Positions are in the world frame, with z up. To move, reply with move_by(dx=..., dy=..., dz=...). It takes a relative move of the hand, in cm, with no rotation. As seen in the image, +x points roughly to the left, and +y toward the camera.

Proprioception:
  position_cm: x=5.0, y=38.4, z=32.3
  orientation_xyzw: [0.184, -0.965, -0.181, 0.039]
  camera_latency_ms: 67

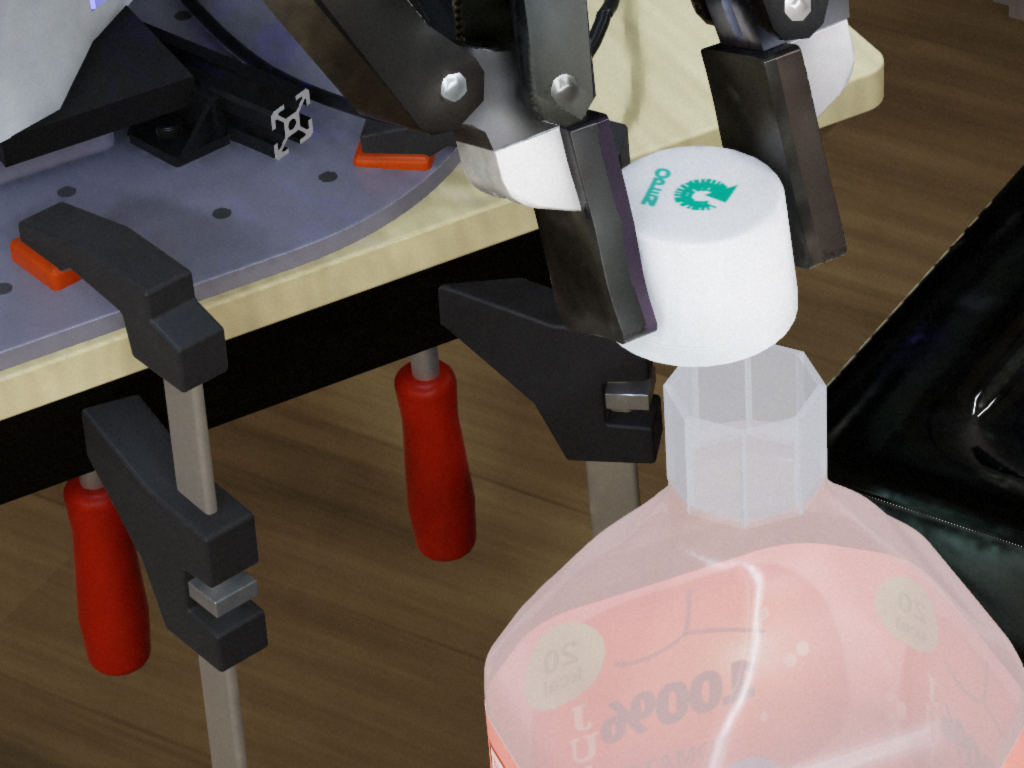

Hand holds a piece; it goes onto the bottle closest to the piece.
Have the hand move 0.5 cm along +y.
move_by(dx=0.0, dy=0.5, dz=0.0)
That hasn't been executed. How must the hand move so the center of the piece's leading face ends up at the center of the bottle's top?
move_by(dx=-0.7, dy=0.0, dz=-1.7)
